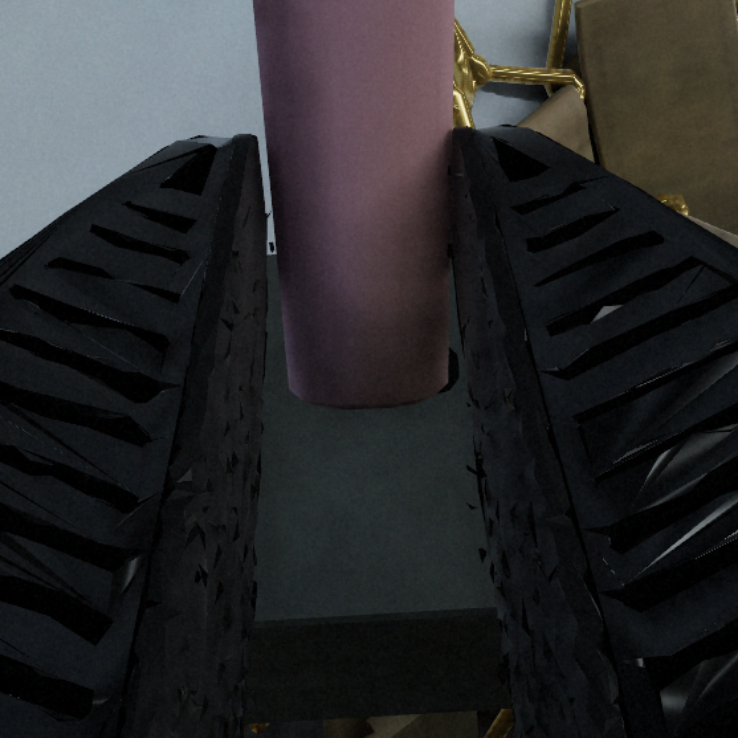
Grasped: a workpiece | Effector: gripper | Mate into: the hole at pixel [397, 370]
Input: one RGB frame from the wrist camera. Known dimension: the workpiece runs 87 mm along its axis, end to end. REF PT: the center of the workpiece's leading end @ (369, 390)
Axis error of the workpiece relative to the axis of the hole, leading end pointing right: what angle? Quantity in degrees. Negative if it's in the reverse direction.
-5.4
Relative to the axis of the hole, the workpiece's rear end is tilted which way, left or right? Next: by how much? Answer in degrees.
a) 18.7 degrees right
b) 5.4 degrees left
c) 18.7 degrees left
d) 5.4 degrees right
d
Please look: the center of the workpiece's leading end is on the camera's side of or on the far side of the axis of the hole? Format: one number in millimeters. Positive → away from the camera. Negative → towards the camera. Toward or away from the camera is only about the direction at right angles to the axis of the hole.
-16.5
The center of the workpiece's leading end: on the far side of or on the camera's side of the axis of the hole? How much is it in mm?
Camera's side, 16.5 mm
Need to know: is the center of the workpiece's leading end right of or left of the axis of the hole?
Left
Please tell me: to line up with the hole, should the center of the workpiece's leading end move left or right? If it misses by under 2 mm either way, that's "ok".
Right
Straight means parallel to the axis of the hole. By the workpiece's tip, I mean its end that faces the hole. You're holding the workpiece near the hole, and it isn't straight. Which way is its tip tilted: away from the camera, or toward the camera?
toward
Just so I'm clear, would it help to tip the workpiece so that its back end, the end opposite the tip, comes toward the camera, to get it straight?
Yes
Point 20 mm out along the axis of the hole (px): (384, 278)
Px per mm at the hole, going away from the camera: 8.8
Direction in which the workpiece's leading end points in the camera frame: [0.00, 0.77, 0.64]
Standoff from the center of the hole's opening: 33.0 mm
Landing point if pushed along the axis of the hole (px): (395, 527)
